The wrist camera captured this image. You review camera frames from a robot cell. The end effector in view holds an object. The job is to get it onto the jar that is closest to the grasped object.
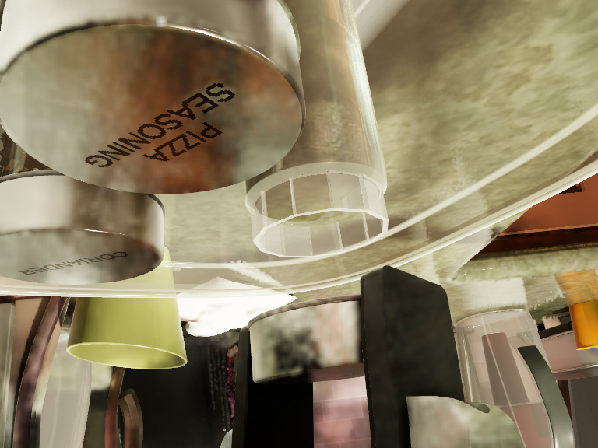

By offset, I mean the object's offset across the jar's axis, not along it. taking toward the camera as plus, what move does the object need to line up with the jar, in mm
-2 mm
